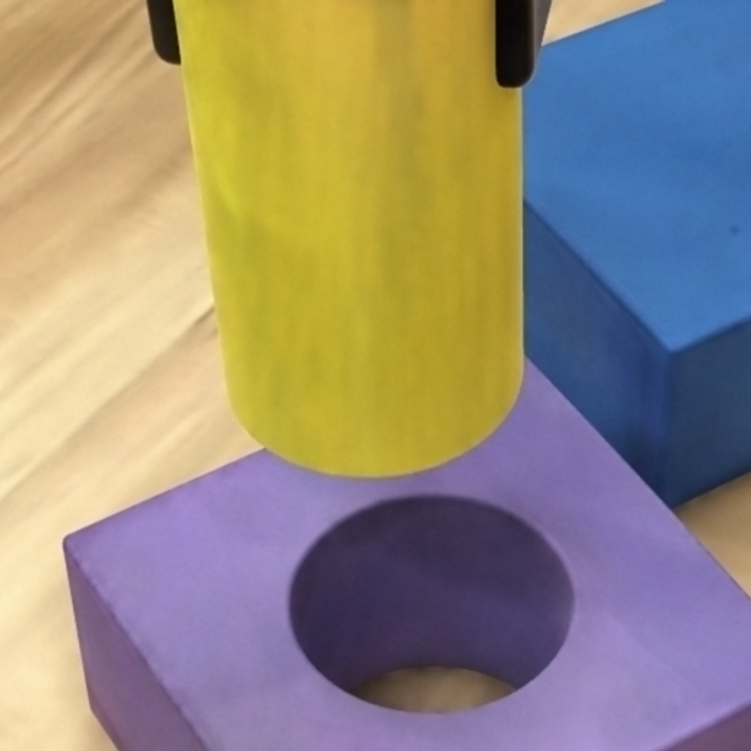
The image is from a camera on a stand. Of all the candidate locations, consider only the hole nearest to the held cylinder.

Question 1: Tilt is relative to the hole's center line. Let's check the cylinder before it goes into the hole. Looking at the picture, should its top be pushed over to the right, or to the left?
Right
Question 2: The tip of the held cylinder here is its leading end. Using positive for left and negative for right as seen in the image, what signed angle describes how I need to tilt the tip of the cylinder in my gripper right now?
2°
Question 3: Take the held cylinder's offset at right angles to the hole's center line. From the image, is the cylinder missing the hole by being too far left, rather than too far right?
Yes
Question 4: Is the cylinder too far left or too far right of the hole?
left
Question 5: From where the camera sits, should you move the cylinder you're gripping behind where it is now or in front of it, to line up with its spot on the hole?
In front
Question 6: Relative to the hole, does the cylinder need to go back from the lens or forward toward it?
Forward toward the lens, 8.7 mm.
